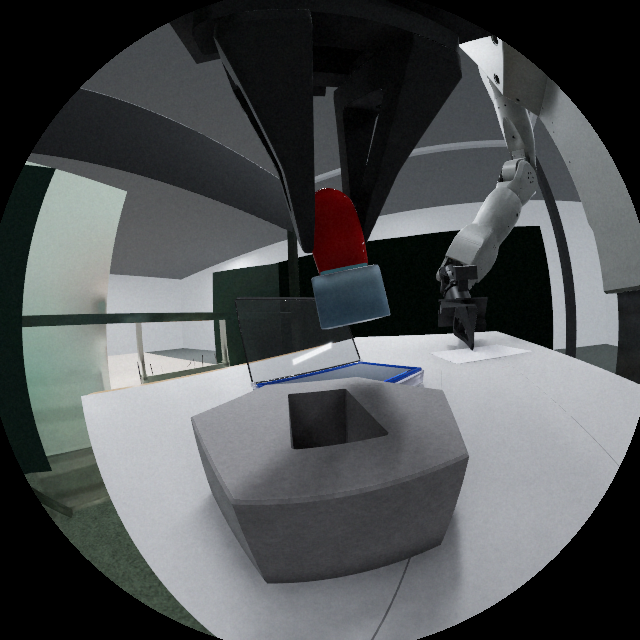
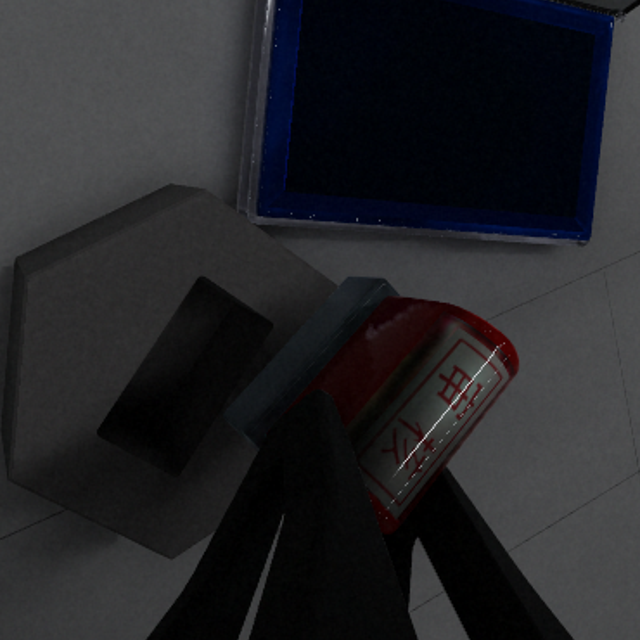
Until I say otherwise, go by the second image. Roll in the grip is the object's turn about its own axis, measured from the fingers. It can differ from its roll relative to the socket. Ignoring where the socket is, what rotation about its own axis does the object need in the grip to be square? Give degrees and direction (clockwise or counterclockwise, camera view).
13° counterclockwise
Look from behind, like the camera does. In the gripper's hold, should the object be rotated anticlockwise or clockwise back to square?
It should be rotated anticlockwise by 13 degrees.
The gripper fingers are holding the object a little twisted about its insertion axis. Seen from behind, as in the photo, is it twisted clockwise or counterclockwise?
Clockwise
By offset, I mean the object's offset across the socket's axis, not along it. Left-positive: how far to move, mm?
23.6 mm
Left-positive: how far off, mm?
-23.6 mm
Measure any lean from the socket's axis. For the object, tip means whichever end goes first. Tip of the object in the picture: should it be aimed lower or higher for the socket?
higher
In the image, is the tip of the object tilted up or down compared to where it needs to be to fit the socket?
down
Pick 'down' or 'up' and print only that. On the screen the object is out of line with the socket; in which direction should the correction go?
down
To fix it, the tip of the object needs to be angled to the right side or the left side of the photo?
It needs to be angled to the left side.
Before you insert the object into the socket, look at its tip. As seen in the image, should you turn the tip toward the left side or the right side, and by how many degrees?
The left side, 4 degrees
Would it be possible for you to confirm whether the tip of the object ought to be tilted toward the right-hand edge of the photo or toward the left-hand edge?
It ought to be tilted toward the left-hand edge.
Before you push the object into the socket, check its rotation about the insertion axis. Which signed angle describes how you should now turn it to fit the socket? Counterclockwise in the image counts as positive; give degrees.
+13°
